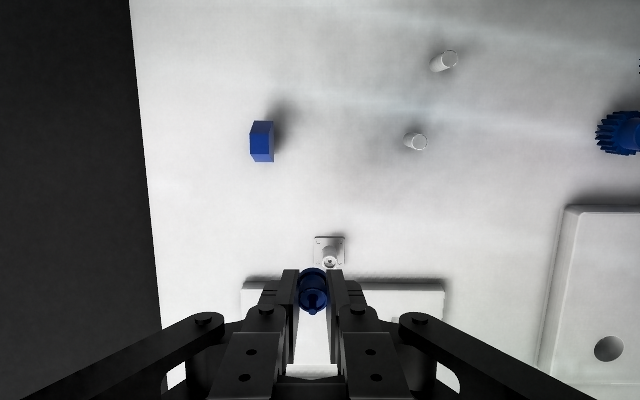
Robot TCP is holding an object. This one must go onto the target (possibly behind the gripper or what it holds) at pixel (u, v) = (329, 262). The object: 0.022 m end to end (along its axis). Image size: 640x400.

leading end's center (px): (312, 280)
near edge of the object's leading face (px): (312, 266)
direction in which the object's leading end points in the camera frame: [-0.02, -0.39, 0.92]
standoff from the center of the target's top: 26.7 mm
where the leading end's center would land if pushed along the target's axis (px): (313, 257)
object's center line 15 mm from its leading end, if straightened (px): (312, 296)

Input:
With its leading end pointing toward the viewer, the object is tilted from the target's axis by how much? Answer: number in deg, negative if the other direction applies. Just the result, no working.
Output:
9

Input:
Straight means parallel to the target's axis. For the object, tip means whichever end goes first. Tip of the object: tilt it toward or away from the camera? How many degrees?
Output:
Away, 9°

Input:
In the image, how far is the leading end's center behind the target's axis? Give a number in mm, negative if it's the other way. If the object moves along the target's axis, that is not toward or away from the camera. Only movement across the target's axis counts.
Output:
-3.3

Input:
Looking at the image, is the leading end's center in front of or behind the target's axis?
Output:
in front
